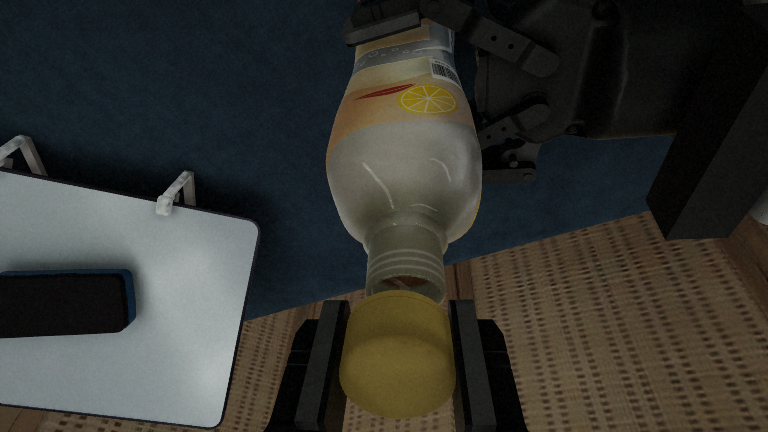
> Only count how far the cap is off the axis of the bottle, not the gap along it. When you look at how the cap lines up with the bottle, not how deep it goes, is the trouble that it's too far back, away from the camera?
No
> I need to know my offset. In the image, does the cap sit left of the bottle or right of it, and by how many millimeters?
Left of it, 1.8 mm
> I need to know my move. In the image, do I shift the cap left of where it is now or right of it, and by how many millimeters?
Right of it, 1.8 mm
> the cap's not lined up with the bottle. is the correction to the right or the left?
to the right
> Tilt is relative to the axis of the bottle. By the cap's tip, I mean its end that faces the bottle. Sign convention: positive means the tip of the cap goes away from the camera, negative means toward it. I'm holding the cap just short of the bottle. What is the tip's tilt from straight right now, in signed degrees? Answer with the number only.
19
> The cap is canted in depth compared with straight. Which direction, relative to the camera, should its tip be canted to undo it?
Toward the camera
